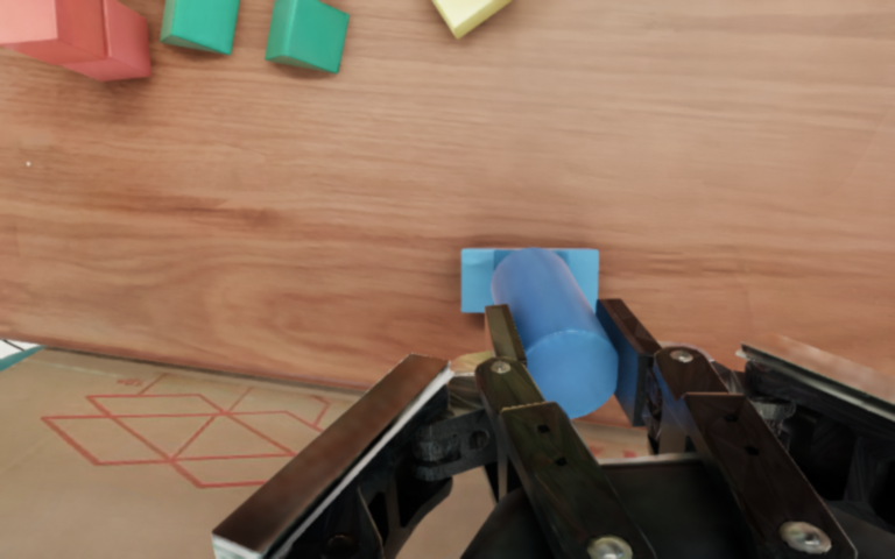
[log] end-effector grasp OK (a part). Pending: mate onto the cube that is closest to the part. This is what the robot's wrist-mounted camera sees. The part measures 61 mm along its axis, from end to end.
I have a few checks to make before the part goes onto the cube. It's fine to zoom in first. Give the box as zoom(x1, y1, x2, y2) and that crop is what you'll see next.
zoom(420, 180, 660, 420)
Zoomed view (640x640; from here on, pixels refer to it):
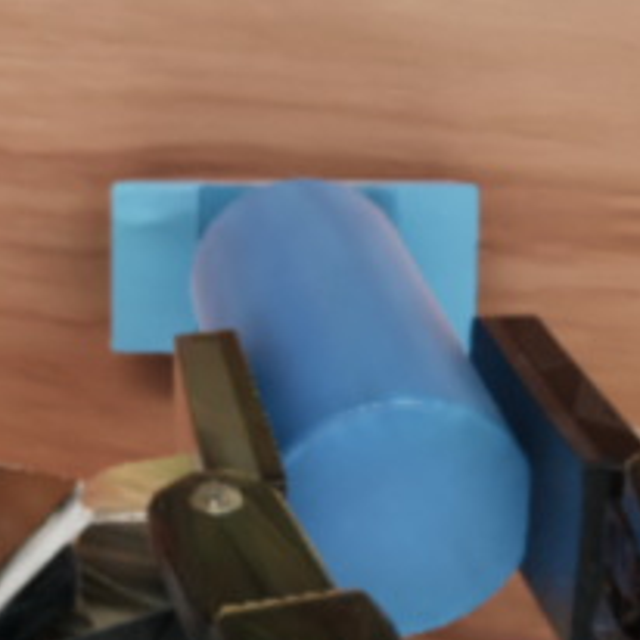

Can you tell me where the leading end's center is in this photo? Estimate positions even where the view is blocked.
[295, 275]

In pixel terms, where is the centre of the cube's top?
[295, 289]

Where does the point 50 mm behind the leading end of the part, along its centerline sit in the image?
[371, 467]

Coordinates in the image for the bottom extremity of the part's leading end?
[288, 369]

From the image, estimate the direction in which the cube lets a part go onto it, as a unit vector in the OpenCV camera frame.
[0.12, -0.07, 0.99]

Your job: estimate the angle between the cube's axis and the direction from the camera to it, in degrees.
5 degrees

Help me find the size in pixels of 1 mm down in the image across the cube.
6.9

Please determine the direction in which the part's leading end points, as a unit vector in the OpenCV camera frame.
[-0.03, -0.41, 0.91]

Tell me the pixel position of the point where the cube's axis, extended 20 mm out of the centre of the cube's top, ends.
[300, 302]

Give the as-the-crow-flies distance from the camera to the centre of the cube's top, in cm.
21.6 cm

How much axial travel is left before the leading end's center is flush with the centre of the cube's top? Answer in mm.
Unclear when looking along the axis: roughly 0 to 22 mm. A look from the side would help.

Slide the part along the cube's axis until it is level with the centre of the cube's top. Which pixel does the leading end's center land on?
[294, 271]

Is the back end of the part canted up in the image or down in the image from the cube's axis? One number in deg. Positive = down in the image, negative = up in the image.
20

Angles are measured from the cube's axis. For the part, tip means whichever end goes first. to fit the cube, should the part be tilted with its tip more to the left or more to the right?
right

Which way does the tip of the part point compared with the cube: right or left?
Left

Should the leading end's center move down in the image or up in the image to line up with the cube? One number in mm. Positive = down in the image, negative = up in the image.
3
